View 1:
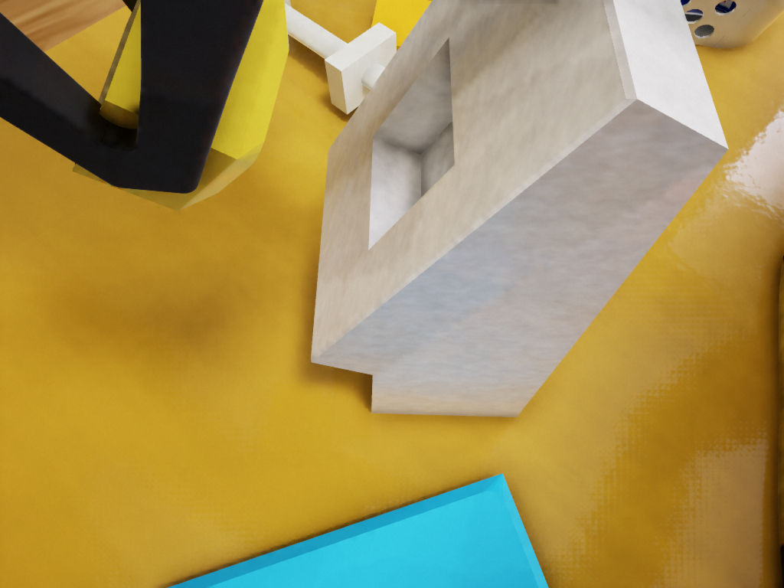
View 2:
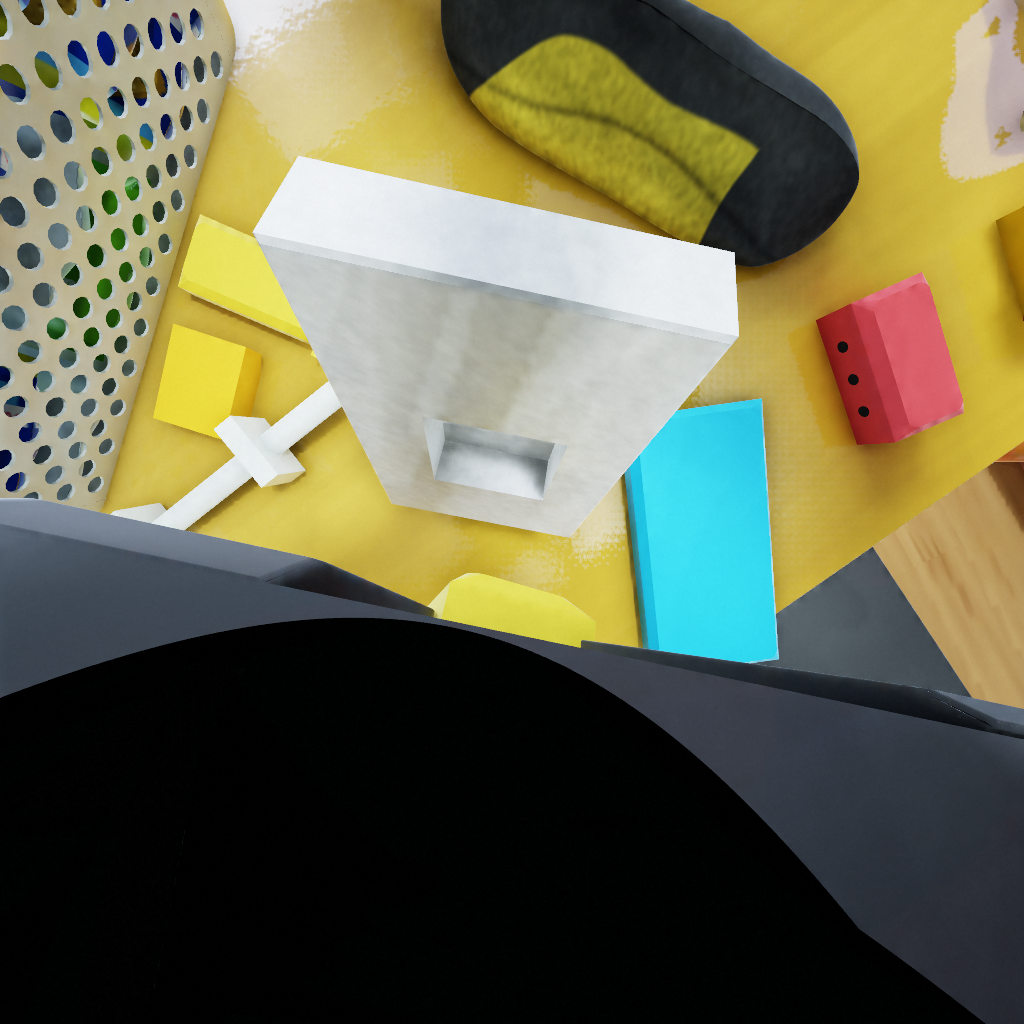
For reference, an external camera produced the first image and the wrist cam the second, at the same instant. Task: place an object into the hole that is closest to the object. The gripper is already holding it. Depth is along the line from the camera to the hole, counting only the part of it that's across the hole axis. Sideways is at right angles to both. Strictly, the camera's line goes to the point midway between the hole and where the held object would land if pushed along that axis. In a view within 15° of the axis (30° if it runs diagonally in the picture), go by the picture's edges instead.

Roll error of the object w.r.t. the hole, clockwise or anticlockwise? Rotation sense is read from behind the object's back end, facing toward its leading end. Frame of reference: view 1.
Clockwise
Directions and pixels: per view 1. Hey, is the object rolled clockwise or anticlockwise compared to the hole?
Clockwise
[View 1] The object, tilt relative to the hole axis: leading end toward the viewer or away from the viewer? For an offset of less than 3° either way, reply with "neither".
Away
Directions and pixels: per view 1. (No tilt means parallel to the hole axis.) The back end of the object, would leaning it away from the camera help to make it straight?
Yes
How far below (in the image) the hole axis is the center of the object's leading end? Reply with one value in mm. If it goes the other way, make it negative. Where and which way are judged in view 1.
6.6
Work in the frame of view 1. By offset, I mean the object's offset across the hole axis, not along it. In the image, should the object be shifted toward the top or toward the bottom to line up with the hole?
Toward the top
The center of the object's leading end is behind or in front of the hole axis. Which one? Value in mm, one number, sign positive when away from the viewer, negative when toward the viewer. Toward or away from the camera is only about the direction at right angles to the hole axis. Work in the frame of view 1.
-6.9
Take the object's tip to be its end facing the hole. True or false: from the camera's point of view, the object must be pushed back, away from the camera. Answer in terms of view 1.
True
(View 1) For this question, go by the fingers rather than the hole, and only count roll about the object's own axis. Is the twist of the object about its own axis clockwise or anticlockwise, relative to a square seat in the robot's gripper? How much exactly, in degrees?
11° clockwise
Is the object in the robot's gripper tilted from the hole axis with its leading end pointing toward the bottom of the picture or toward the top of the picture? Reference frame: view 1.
Down
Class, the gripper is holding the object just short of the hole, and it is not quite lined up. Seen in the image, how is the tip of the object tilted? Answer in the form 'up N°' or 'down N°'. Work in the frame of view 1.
down 6°
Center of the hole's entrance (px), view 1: [407, 147]
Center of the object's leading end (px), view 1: [249, 121]
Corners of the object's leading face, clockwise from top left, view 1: [297, 26], [261, 162], [207, 205], [240, 90]
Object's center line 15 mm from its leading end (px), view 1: [171, 83]
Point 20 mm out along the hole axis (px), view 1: [324, 114]
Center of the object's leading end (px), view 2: [503, 597]
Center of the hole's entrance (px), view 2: [491, 465]
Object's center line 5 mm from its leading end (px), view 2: [499, 617]
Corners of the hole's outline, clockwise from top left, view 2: [421, 416], [567, 445], [542, 500], [434, 479]
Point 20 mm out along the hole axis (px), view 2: [477, 533]
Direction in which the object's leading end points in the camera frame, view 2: [0.16, -0.87, 0.47]
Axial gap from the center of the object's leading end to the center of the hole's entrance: 34.9 mm
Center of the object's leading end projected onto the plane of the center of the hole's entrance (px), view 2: [525, 471]
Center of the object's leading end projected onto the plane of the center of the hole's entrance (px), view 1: [407, 181]
